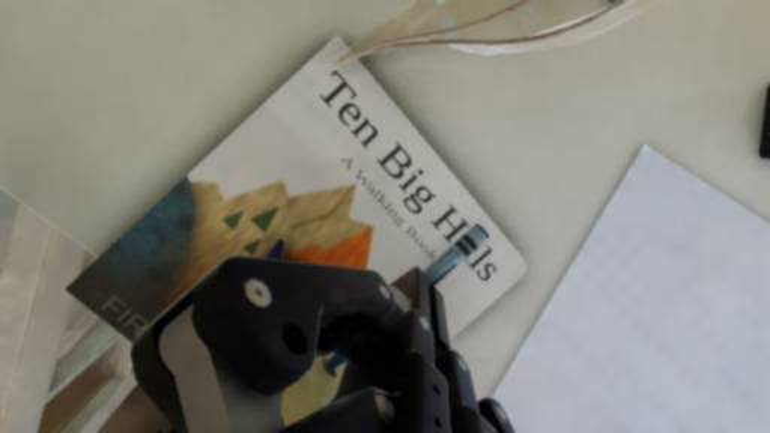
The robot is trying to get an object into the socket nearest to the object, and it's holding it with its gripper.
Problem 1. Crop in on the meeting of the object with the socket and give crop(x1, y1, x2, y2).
crop(260, 273, 420, 433)
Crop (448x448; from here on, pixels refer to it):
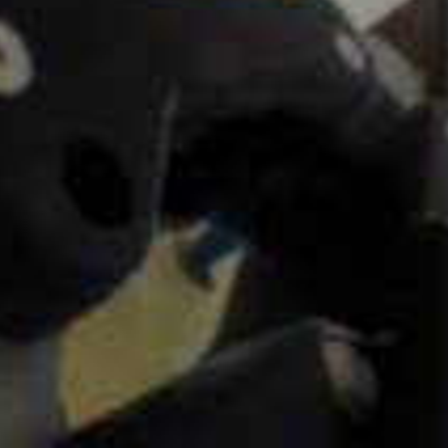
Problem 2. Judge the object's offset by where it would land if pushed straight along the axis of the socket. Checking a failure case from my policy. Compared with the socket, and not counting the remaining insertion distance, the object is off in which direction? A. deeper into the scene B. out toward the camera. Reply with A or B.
B
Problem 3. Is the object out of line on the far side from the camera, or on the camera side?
On the camera side, 6.0 mm.
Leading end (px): (188, 266)
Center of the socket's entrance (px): (193, 263)
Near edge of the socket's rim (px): (183, 271)
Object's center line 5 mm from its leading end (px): (212, 245)
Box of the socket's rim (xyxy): [171, 236, 214, 291]
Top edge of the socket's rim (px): (174, 237)
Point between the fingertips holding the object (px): (424, 56)
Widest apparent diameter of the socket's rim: 65 px
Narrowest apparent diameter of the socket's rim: 25 px
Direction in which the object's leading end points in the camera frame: [-0.75, 0.66, -0.02]
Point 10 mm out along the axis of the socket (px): (240, 223)
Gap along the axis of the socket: 1.5 mm
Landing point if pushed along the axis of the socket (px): (180, 273)
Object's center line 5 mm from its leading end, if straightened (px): (213, 246)
